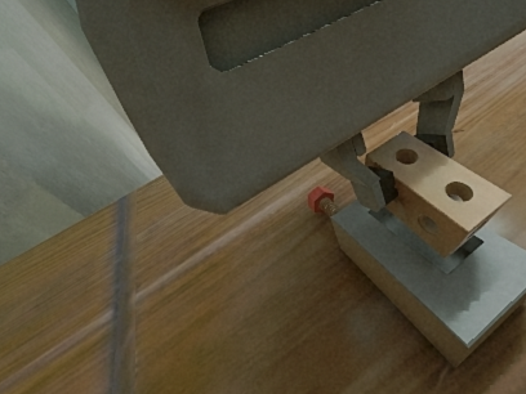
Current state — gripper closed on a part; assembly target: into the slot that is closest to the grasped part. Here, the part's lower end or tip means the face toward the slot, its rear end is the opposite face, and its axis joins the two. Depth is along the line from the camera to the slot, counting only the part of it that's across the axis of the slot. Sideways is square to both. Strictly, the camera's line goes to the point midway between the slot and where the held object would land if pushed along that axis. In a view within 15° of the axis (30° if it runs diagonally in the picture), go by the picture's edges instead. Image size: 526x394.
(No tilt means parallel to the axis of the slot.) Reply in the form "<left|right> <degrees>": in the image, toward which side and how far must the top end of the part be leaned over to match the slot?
left 11
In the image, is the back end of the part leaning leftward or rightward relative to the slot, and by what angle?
Rightward, 11°
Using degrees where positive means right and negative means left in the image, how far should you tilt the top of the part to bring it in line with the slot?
-11°
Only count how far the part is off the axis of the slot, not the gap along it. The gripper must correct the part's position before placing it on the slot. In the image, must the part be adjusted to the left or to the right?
To the right
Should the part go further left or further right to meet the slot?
right
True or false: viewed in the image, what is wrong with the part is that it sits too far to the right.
False
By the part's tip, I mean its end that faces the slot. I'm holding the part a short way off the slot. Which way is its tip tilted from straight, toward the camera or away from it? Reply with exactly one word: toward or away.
away
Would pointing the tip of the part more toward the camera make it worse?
No
